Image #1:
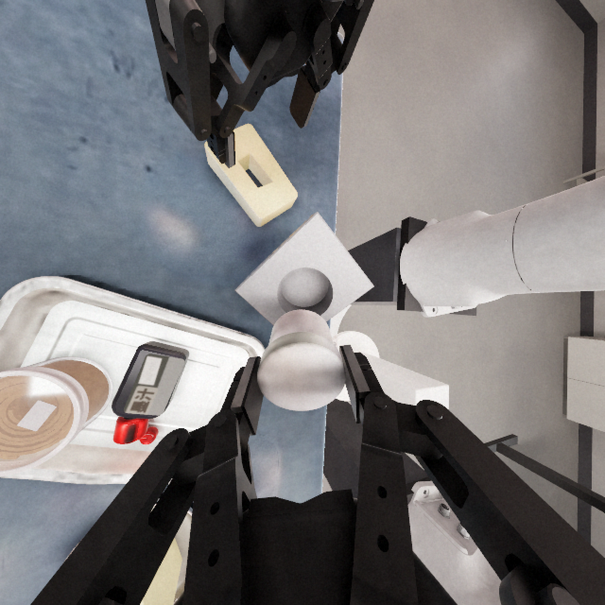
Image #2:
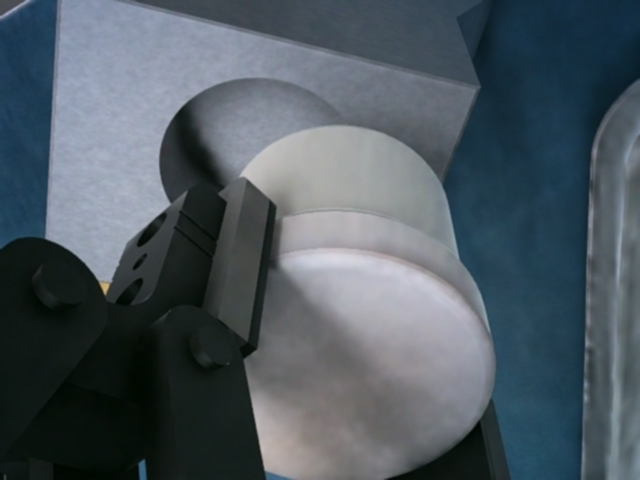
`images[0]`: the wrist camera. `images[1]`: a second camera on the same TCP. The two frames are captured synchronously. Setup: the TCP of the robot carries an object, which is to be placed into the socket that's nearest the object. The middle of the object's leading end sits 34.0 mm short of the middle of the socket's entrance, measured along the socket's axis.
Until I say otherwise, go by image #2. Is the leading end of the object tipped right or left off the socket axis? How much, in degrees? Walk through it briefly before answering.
Leading end at (337, 219)
30 mm back along its center line: (336, 308)
If it were straight, that would be at (337, 309)
The difference has a component of 0.8 px left
At about 5.42 px/mm, that's 0.8 / 5.42 = 0.1 mm
Its back end leans asin(0.1 / 30) = 0° that way
So: 0°
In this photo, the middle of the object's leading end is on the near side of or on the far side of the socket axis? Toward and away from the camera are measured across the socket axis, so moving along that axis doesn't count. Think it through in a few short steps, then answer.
Image #2: leading end at (337, 219), socket at (261, 173)
Image #1: leading end at (300, 334), socket at (305, 295)
Let g be the gap along the axis, d the offset away from image #2's camera, and s the offset to the right in image #2
s ≈ 18.9 mm
In image #2 it looks 6.8 mm out along the axis: 0.51 g + 0.86 d - 0.08 s = 6.8
In image #1 it looks 31.8 mm out along the axis: 0.37 g - 0.65 d + 0.66 s = 31.8
Solving: g = 33.9 mm, d = -10.4 mm
So: Near side
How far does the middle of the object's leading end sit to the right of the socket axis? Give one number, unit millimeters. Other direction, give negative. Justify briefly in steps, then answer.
Leading end at (337, 219), socket at (261, 173)
Gap along the axis ≈ 34.0 mm
Pushed straight in, it lands at (338, 145)
Its miss has a component of 74.0 px right
Scale that way ≈ 3.92 px/mm
Offset = 74.0 / 3.92 = 18.9 mm
So: 18.9
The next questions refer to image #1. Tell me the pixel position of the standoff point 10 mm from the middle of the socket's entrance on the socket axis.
(305, 299)
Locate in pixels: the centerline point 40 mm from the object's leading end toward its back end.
(301, 369)
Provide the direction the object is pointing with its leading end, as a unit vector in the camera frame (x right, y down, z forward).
[-0.02, -0.40, 0.91]
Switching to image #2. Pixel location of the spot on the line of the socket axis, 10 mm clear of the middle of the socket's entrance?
(258, 194)
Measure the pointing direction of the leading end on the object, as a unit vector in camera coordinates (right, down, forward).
[0.03, -0.57, 0.82]
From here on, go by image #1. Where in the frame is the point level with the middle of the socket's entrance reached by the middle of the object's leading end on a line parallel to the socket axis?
(300, 314)
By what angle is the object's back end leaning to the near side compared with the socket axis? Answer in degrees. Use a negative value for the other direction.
0
